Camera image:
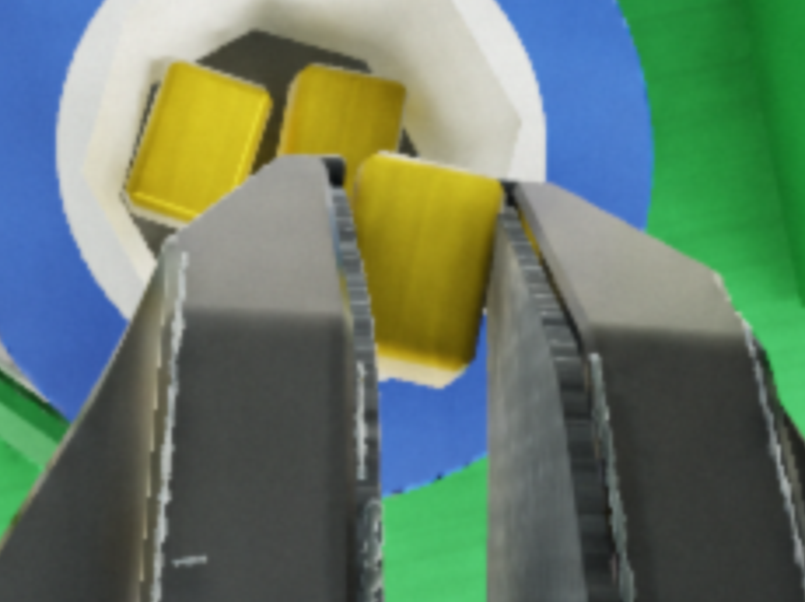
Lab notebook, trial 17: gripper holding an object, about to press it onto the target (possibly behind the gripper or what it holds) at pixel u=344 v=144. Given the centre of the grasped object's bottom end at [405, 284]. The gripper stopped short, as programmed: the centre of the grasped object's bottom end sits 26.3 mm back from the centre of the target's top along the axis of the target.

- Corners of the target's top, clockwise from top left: [301, 57], [413, 78], [386, 233], [273, 211]
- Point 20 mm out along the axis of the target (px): [386, 107]
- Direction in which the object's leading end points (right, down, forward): [-0.02, 0.23, 0.97]
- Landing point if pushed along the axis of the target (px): [346, 300]
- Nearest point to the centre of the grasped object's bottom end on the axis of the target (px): [402, 92]

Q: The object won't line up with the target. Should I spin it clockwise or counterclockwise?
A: Spin it 2.2° counterclockwise.

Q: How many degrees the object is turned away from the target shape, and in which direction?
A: 2.2° clockwise

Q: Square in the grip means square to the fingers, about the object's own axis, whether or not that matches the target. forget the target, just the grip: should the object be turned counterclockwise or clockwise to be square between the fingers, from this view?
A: counterclockwise

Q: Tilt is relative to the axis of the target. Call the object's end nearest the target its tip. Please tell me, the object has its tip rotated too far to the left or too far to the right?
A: Too far to the right.

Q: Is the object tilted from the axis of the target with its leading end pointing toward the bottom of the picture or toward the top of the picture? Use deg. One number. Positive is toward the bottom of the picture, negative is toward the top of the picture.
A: 7.8

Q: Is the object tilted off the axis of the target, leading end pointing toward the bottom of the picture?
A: Yes

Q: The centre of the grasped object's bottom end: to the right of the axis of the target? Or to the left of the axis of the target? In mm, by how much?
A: 0 mm

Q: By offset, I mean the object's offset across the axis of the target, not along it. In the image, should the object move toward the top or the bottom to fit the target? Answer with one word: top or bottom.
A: top

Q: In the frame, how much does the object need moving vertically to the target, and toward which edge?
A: 11 mm, toward the top edge
